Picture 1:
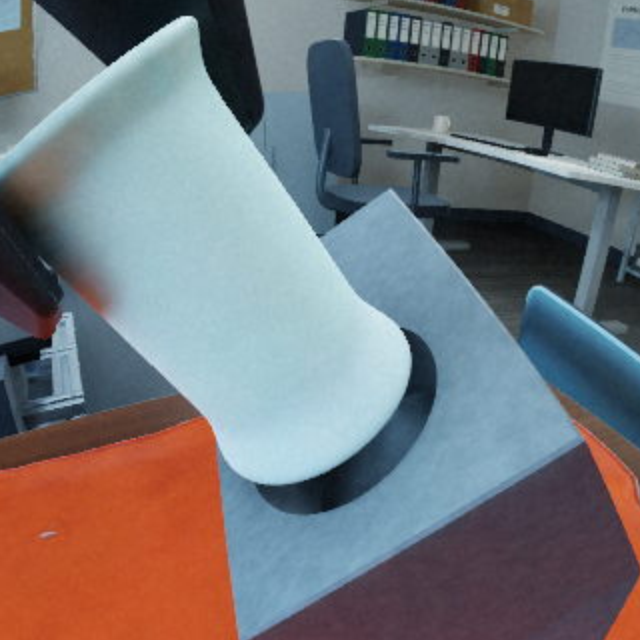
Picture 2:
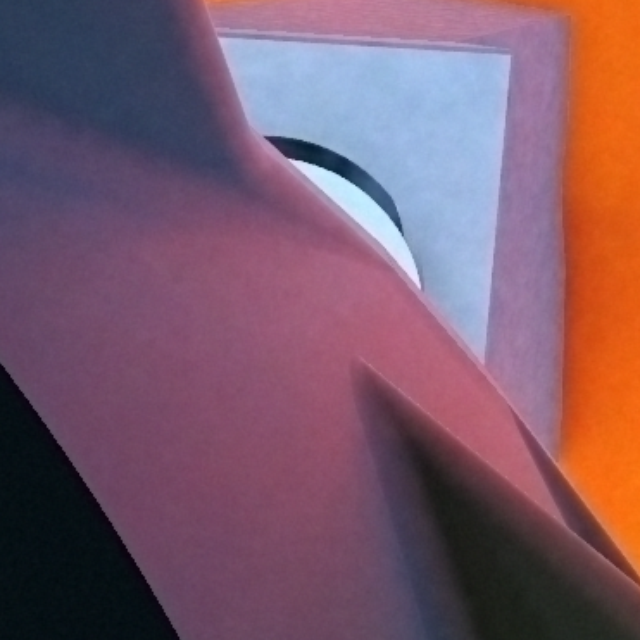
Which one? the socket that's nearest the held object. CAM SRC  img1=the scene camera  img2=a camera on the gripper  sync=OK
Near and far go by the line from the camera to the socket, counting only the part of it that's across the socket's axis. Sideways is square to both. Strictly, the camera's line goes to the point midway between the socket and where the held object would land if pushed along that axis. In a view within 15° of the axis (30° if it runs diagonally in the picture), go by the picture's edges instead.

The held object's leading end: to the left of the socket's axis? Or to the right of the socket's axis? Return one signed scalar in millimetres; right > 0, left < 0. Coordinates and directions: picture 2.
+0.5
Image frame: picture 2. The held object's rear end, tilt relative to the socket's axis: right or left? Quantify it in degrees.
7 degrees left
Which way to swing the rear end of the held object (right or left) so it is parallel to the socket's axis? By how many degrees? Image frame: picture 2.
7 degrees right
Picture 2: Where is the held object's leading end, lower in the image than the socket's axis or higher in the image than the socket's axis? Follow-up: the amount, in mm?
0.3 mm lower
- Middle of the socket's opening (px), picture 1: (336, 412)
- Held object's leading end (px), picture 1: (313, 395)
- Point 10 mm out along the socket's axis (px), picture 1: (291, 371)
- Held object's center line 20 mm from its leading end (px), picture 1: (228, 292)
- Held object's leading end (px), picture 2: (268, 308)
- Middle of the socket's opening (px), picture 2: (264, 294)
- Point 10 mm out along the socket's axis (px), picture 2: (262, 320)
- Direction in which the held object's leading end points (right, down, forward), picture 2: [0.12, -0.12, 0.98]
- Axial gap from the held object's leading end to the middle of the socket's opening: 4.5 mm
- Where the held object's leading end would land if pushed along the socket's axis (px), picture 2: (269, 296)
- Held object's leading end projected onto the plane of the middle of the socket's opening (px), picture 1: (333, 413)
